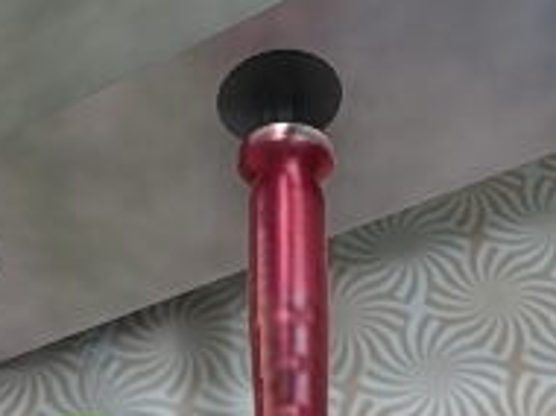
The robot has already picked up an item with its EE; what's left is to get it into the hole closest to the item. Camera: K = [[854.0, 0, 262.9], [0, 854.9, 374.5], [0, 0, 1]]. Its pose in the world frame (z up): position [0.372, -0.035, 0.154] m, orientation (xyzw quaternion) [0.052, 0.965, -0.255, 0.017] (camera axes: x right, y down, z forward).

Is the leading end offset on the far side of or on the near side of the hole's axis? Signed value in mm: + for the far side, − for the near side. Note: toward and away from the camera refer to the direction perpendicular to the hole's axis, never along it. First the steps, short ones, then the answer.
Leading end at x=285, y=149, hole at x=279, y=101
Gap along the axis ≈ 7.3 mm
Pushed straight in, it lands at x=280, y=112
Its miss has a component of 10.7 px to the far side
Scale that way ≈ 5.28 px/mm
Offset = 10.7 / 5.28 = 2.0 mm
Answer: 2.0
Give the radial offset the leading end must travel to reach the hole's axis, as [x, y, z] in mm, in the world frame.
[0.0, 0.0, 2.0]
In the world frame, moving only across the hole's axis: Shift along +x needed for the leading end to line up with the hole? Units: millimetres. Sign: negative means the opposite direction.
0.0
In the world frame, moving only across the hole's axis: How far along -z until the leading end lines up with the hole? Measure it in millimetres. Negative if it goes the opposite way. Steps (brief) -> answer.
Move right ≈ 0.1 mm, along [-1.00, 0.00, 0.07]
Move to the far side ≈ -2.0 mm, along [-0.07, 0.00, -1.00]
z: 0.1 × 0.07 + -2.0 × -1.0 = 2.0 mm
Answer: -2.0
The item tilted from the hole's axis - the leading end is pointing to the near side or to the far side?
near side
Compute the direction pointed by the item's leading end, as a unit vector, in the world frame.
[-0.09, -0.99, 0.11]
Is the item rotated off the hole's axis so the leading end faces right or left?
right
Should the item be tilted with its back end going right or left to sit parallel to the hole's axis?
right
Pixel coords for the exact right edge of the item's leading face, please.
x=333, y=145
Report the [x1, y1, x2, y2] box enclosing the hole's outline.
[216, 49, 342, 147]
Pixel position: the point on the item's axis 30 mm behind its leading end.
x=289, y=340
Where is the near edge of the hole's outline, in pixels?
x=272, y=49
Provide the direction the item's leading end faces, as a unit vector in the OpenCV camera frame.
[-0.01, -0.92, 0.40]
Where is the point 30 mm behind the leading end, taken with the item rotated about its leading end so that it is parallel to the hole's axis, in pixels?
x=310, y=327
